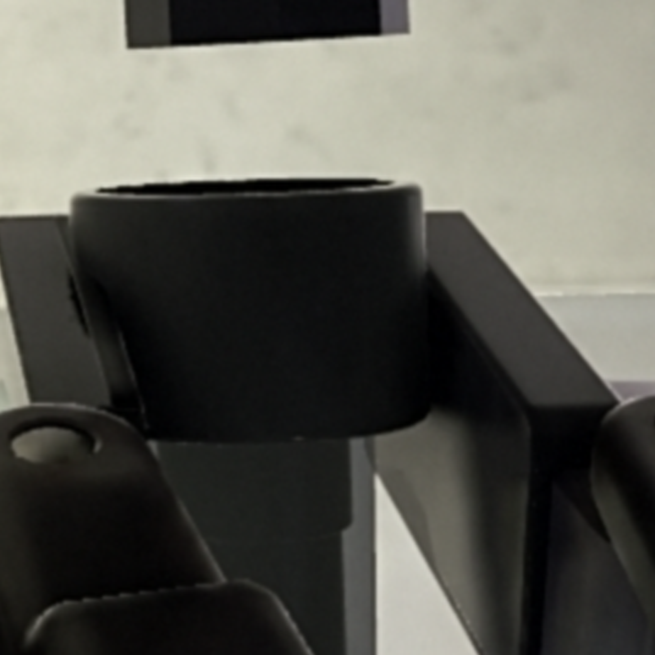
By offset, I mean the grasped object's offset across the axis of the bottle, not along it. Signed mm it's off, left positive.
2 mm
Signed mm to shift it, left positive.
-2 mm
